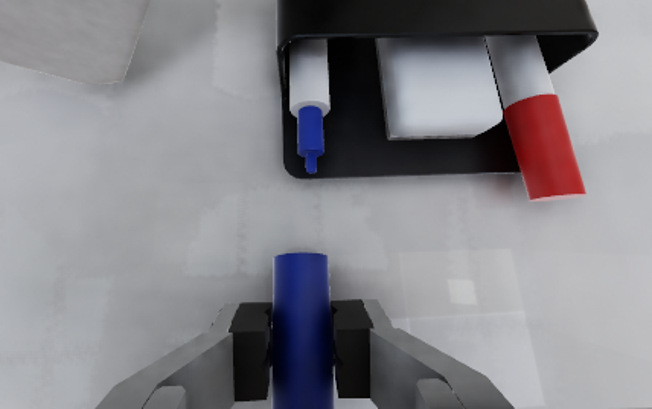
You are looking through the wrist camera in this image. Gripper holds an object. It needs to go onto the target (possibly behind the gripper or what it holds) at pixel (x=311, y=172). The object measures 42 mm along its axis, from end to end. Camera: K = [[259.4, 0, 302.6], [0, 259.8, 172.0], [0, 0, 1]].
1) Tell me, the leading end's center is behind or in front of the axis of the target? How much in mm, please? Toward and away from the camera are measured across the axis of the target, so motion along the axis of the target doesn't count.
Unclear from this view: somewhere between 12.0 mm in front and 2.0 mm in front. A closer look or another angle would help.
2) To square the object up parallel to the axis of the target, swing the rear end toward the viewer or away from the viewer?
away
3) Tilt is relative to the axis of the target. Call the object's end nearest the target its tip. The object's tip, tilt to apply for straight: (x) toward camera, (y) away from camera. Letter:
x
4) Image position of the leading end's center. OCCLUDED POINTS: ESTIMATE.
(300,258)
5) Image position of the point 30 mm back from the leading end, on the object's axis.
(302,365)
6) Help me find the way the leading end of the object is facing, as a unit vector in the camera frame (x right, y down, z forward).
[-0.02, -0.88, 0.47]
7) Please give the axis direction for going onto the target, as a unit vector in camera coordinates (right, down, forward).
[-0.03, -0.97, 0.25]
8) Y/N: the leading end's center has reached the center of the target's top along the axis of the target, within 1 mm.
no
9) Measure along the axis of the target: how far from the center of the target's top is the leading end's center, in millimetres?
32.8 mm
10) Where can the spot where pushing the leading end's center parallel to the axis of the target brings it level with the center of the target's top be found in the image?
(298,166)
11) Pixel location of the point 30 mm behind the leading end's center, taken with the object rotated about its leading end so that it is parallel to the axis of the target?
(303,358)
